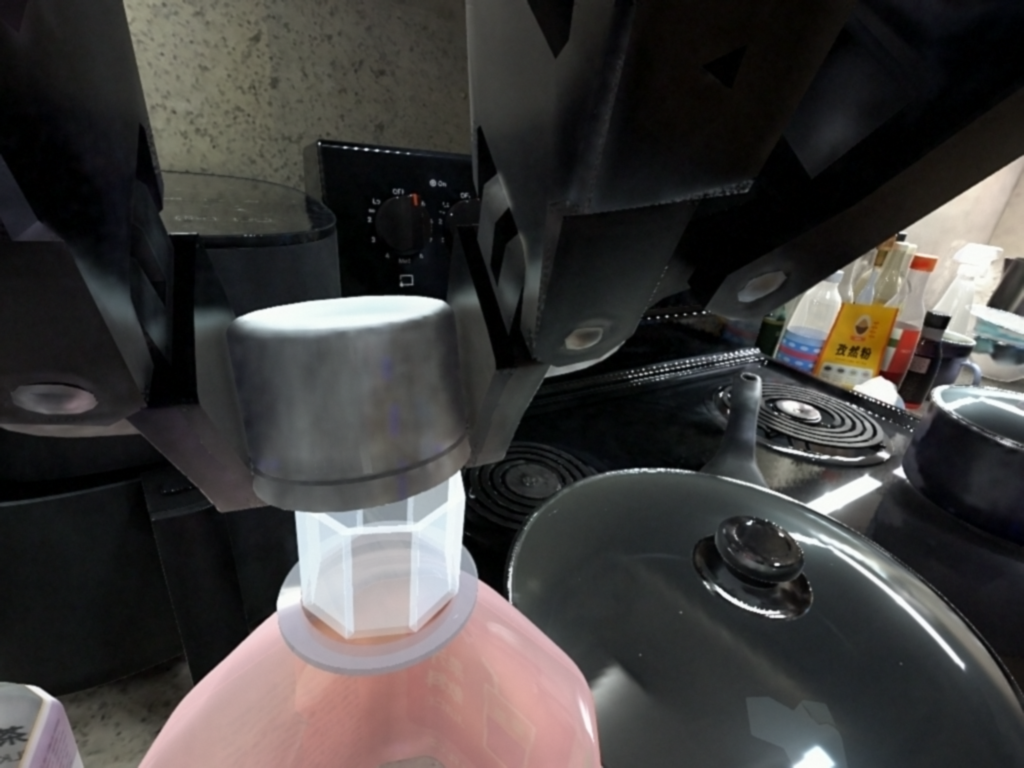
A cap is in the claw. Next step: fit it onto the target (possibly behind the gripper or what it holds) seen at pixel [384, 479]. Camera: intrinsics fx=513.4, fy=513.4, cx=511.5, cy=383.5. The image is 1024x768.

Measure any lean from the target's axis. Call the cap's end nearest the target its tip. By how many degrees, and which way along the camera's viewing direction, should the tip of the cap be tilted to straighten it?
8° away from the camera

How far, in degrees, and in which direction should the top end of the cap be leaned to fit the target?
6° to the right

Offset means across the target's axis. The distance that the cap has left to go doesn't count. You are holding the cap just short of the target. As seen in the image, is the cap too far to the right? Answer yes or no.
No
